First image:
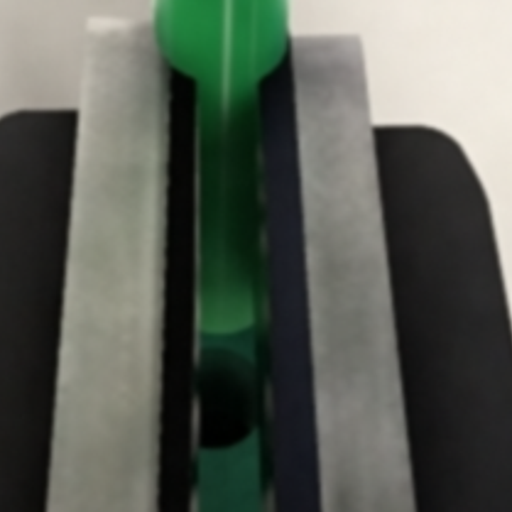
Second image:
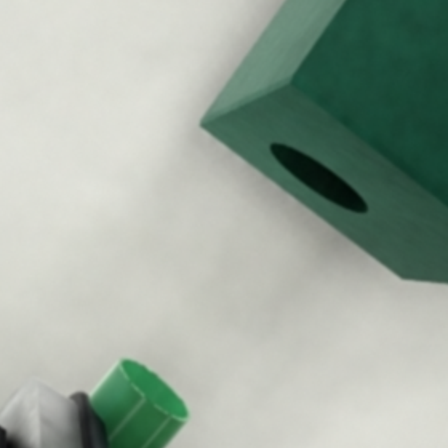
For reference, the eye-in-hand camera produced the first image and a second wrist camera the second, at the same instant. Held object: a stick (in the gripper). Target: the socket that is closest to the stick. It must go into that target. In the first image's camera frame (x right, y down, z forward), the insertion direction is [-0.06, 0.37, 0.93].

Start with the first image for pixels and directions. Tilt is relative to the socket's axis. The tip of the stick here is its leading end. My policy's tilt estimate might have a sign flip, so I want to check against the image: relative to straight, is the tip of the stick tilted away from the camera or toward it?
The tip is tilted toward the camera.
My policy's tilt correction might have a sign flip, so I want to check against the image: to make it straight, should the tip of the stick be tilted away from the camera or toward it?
The tip should be tilted away from the camera.
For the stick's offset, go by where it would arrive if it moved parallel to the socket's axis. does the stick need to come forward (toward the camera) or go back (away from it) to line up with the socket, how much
forward, 2 mm
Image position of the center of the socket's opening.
(211, 397)
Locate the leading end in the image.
(219, 291)
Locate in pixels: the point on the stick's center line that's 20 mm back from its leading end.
(225, 111)
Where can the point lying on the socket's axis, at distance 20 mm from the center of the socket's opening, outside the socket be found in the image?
(212, 332)
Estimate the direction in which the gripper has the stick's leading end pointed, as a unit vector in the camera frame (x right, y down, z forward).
[-0.06, 0.61, 0.79]
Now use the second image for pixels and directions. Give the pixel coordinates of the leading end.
(155, 388)
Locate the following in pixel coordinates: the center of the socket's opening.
(318, 178)
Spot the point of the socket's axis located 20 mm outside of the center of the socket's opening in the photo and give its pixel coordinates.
(187, 369)
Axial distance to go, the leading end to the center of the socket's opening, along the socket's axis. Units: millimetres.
23 mm
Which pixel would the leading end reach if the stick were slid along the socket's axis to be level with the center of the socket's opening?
(302, 174)
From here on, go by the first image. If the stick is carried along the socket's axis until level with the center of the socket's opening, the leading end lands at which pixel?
(216, 372)
